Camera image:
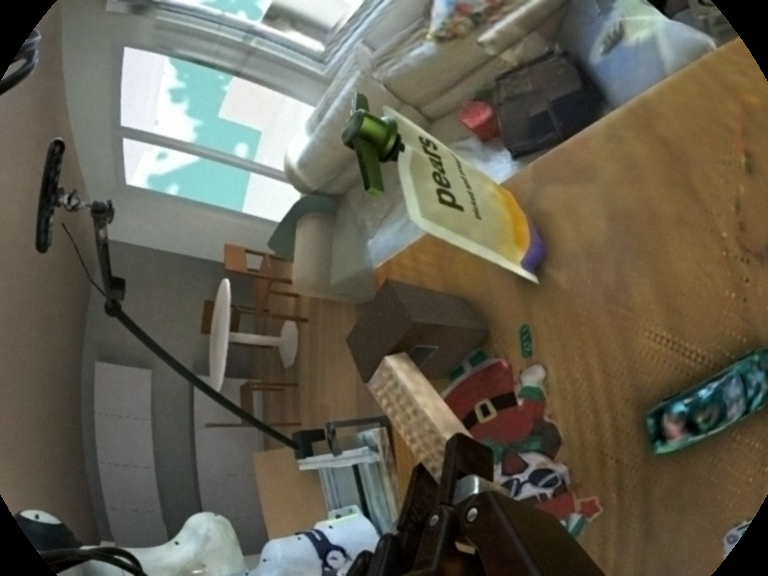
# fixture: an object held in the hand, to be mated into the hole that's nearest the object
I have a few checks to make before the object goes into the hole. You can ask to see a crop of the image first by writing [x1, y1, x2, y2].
[290, 290, 480, 480]
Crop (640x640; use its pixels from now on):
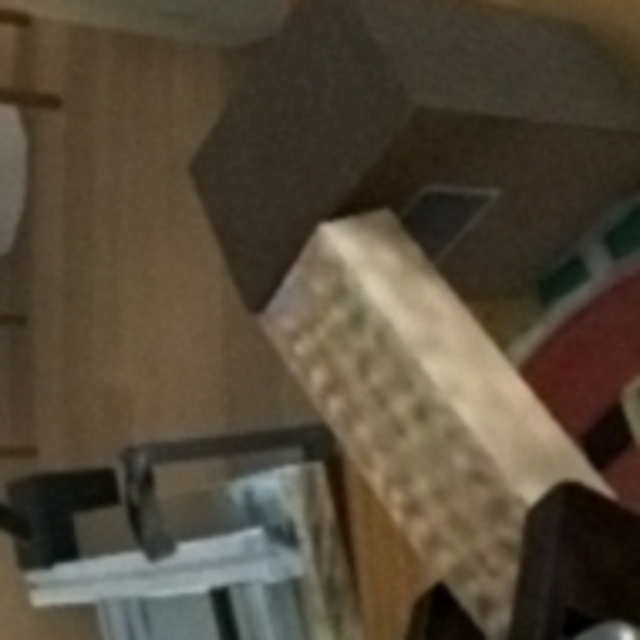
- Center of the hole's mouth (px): (415, 244)
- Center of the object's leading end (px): (321, 265)
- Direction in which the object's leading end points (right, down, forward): [-0.53, -0.63, 0.57]
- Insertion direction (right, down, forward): [-0.38, -0.65, 0.66]
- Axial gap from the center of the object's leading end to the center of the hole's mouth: 3.3 mm
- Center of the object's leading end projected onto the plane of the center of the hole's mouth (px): (313, 248)
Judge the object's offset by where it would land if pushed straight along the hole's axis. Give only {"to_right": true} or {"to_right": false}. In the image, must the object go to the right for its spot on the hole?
{"to_right": true}
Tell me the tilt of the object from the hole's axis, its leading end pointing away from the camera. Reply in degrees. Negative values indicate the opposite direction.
-6
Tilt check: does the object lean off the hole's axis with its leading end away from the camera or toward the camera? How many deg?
6 degrees toward
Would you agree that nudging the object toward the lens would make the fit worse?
Yes
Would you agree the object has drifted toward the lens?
Yes
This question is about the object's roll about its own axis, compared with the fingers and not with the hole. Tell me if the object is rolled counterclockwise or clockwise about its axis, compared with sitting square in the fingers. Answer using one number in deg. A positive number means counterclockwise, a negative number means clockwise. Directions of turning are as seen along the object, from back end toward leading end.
5
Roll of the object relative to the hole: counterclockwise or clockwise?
Counterclockwise
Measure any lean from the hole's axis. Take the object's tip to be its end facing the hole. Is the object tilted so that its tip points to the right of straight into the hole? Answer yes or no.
no
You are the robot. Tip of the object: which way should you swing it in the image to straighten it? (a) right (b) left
a
